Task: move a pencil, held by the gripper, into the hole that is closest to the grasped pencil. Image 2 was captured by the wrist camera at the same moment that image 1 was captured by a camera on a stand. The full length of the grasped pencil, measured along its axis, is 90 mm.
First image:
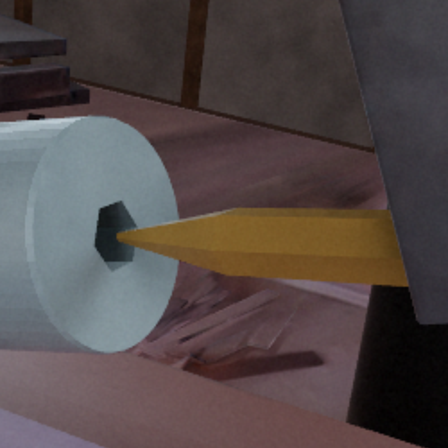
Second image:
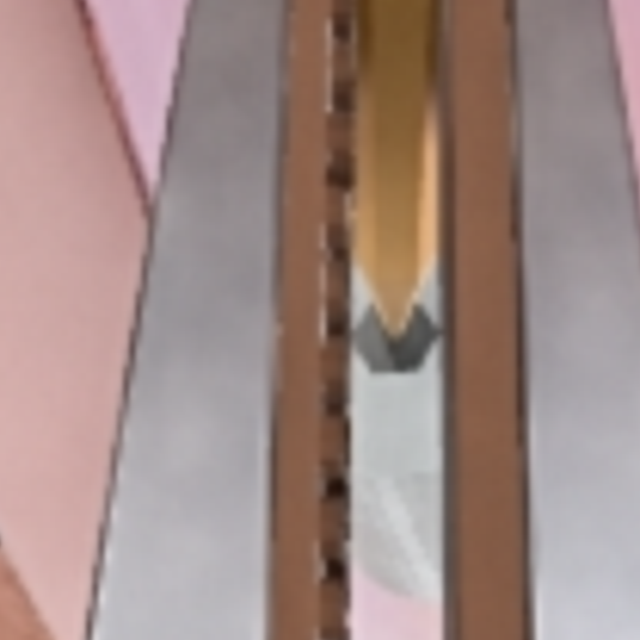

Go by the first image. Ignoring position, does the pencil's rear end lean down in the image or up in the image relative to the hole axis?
down
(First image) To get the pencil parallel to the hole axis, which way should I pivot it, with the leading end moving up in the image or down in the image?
down
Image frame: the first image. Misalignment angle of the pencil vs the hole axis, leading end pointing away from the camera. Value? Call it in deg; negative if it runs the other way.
9
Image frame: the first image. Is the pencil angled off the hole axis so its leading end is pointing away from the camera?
yes
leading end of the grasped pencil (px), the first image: (119, 236)
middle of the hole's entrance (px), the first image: (116, 235)
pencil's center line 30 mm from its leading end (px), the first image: (389, 247)
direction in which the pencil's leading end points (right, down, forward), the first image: [-0.88, -0.05, 0.47]
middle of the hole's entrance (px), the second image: (394, 336)
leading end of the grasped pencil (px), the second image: (394, 333)
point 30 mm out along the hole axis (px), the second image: (323, 137)
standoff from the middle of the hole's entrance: 0.4 mm
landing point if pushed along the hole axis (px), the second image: (395, 335)
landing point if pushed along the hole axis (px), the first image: (116, 236)
